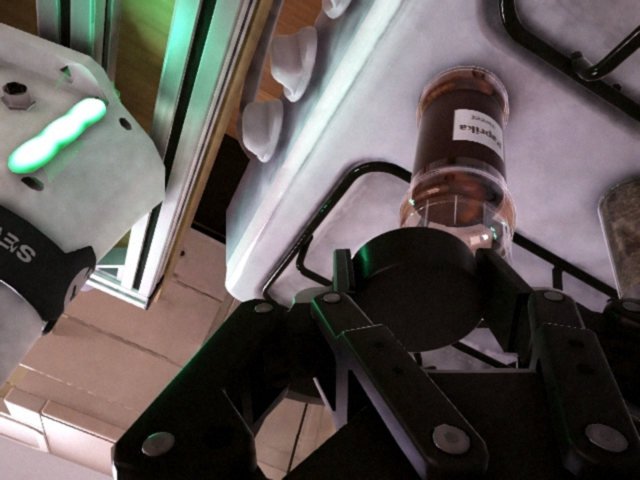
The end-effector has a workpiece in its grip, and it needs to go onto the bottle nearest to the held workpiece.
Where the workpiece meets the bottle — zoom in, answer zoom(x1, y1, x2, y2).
zoom(270, 60, 570, 360)
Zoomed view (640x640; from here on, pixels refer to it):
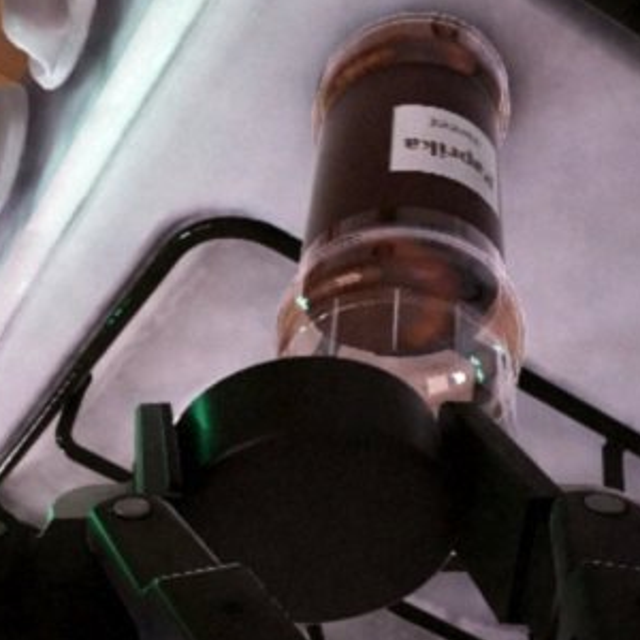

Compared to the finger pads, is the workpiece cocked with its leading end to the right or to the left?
Right

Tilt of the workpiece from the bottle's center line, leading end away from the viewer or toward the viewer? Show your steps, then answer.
If it were straight, the workpiece would be seen about 52° from end-on
It's seen about 45° from end-on
Its back end leans 52 - 45 = 7° toward the viewer, so its leading end points away from the viewer
Answer: Away

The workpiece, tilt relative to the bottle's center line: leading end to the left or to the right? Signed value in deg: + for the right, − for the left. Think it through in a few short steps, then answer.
Leading end at (299, 461)
10 mm back along its center line: (306, 501)
If it were straight, that would be at (294, 505)
The difference has a component of 12.1 px to the right
At about 5.79 px/mm, that's 12.1 / 5.79 = 2.1 mm
Its back end leans asin(2.1 / 10) = 12° that way, so its leading end points to the left
Answer: -12

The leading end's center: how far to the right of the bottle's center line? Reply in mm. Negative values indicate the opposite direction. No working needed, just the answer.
-15.6

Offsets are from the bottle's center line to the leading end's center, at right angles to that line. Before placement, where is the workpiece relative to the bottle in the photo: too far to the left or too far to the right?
It's too far to the left.
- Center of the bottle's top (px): (390, 429)
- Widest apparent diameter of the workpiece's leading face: 277 px
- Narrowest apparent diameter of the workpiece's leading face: 194 px
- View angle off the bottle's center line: 50°
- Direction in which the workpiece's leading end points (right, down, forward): [0.04, -0.64, 0.77]
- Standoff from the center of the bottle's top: 10.6 mm
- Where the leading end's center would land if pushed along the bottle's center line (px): (305, 417)
